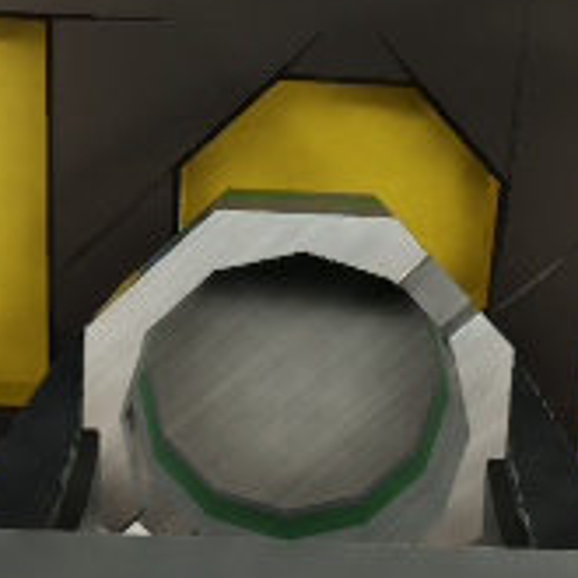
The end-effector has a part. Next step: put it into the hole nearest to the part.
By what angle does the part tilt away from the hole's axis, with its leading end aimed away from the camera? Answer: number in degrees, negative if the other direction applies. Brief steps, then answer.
Leading end at (292, 363)
30 mm back along its center line: (295, 425)
If it were straight, that would be at (292, 485)
The difference has a component of 56.4 px nearer to the camera
At about 9.23 px/mm, that's 56.4 / 9.23 = 6.1 mm
Its back end leans asin(6.1 / 30) = 12° that way, so its leading end points further from the camera
Answer: 12

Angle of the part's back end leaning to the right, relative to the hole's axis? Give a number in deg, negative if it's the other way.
1

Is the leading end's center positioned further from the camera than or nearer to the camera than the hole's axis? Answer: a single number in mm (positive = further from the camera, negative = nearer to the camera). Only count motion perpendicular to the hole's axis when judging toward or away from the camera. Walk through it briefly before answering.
Leading end at (292, 363), hole at (334, 242)
Gap along the axis ≈ 27.0 mm
Pushed straight in, it lands at (292, 286)
Its miss has a component of 42.2 px further from the camera
Scale that way ≈ 6.85 px/mm
Offset = 42.2 / 6.85 = 6.2 mm
Answer: 6.2

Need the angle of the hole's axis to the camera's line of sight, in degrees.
18

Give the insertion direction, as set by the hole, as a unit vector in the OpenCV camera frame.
[0.00, -0.32, 0.95]

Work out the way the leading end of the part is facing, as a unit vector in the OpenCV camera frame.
[0.00, -0.12, 0.99]

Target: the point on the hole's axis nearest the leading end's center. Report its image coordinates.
(341, 313)
